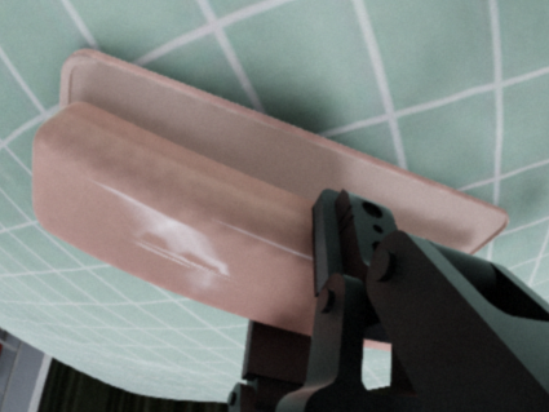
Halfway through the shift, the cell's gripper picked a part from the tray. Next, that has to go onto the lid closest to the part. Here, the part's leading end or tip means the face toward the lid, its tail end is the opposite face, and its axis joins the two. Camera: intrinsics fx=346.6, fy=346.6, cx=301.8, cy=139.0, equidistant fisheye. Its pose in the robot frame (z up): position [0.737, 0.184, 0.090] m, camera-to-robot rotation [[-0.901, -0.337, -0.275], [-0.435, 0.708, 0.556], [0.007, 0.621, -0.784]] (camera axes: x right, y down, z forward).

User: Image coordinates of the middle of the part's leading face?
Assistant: [310, 256]
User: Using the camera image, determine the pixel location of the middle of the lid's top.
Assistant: [310, 197]
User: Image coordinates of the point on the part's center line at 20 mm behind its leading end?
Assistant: [310, 300]
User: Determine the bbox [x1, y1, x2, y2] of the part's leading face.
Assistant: [58, 102, 513, 328]
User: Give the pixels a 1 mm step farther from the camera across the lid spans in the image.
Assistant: 1.8
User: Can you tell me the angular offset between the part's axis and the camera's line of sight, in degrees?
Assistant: 45 degrees
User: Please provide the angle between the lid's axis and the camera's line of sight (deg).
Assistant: 48 degrees
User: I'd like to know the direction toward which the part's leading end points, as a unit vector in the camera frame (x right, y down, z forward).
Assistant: [0.00, -0.43, 0.90]
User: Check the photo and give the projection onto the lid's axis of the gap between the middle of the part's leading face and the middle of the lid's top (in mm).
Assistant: 20 mm
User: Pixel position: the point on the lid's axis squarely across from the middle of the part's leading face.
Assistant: [312, 242]
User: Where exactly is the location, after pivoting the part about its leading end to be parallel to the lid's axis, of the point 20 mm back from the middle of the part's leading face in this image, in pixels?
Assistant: [311, 308]
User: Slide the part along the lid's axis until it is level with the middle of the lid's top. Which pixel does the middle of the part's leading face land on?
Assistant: [309, 212]
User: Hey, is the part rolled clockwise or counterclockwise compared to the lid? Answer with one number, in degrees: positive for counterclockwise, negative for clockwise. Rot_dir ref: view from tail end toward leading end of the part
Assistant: 0
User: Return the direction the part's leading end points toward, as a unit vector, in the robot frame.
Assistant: [-0.11, 0.20, -0.97]
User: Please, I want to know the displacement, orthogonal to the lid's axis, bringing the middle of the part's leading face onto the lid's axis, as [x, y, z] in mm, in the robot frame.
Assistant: [3.3, -8.1, 0.0]
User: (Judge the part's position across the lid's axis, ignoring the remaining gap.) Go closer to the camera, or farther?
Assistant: Closer.
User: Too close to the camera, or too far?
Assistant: Too far.
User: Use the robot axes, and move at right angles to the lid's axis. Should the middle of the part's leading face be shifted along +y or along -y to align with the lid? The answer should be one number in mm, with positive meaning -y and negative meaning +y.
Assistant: 8
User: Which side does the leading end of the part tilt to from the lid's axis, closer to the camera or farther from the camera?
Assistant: farther
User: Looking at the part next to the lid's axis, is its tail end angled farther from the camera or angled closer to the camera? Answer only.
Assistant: closer
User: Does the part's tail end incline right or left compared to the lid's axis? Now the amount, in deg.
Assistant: 0 degrees
